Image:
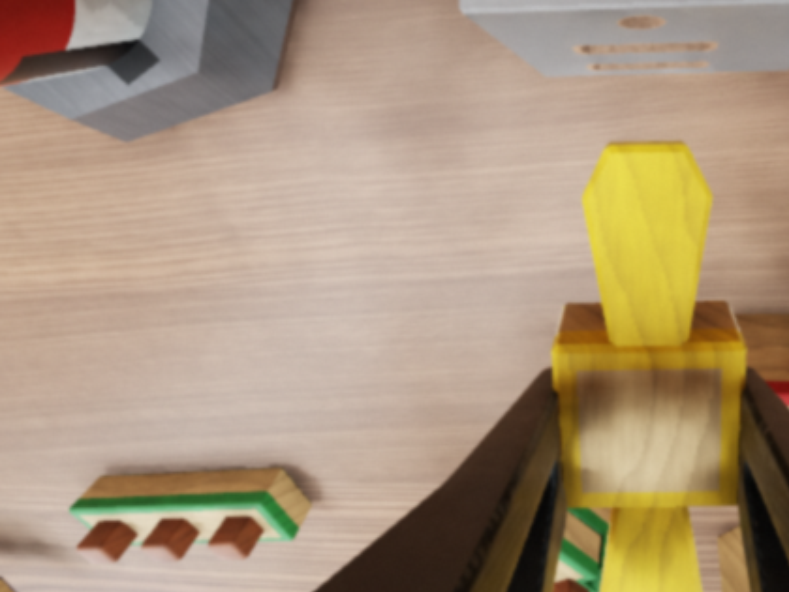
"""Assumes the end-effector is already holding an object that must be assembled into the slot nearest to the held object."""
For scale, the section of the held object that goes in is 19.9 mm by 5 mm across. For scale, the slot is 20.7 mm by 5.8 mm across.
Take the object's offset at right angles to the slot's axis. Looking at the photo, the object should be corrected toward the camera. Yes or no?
No
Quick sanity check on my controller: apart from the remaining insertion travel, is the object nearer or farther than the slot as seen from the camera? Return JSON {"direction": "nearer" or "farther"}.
{"direction": "nearer"}
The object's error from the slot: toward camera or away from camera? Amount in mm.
Toward camera, 5 mm.
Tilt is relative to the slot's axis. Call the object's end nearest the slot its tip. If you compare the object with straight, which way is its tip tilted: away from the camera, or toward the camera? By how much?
Toward the camera, 13 degrees
